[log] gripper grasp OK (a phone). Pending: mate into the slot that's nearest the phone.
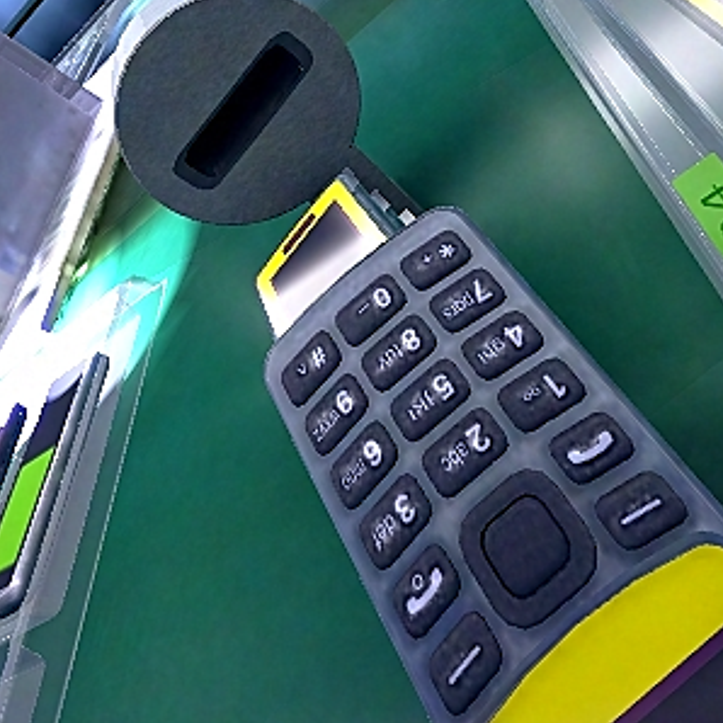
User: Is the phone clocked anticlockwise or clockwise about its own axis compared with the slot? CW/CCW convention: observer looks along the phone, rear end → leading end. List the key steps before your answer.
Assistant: Across its leading end, its midline runs from (284, 339) to (427, 215)
Matched to the slot, that would run from (293, 341) to (421, 210)
So it's rolled about 9° clockwise
Answer: clockwise

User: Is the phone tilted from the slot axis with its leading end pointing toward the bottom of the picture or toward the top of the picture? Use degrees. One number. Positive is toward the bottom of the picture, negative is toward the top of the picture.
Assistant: -21
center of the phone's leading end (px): (356, 277)
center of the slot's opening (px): (244, 112)
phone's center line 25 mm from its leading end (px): (428, 385)
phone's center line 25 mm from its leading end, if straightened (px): (407, 354)
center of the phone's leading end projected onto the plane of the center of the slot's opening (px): (246, 112)
